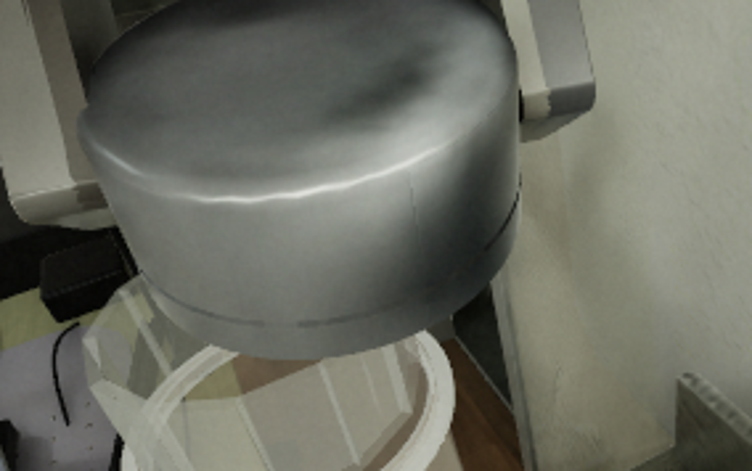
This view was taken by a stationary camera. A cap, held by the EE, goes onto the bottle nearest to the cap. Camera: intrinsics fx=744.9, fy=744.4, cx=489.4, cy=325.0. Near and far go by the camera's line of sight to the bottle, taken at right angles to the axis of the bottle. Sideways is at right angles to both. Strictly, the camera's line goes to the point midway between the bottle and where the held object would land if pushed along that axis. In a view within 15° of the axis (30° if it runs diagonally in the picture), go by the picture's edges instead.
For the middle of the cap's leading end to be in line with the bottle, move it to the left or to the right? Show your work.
Bottom at (336, 219), bottle at (241, 300)
Gap along the axis ≈ 5.8 mm
Pushed straight on, it lands at (351, 265)
Its miss has a component of 115.1 px to the right
Scale that way ≈ 9.62 px/mm
Offset = 115.1 / 9.62 = 12.0 mm
So: Left
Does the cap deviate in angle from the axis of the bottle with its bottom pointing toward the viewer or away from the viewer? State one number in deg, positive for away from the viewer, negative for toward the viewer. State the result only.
+11
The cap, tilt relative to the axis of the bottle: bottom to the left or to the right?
Left
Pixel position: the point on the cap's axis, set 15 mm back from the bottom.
(309, 87)
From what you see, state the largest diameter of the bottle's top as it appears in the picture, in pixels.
329 px
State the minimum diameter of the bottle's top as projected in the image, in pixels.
169 px
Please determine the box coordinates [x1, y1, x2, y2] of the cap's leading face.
[143, 117, 519, 362]
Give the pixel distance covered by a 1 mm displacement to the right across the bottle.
9.9
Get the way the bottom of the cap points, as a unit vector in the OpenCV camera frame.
[0.01, 0.67, 0.74]
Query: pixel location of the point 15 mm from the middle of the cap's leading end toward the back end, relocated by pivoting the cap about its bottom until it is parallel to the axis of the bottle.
(292, 77)
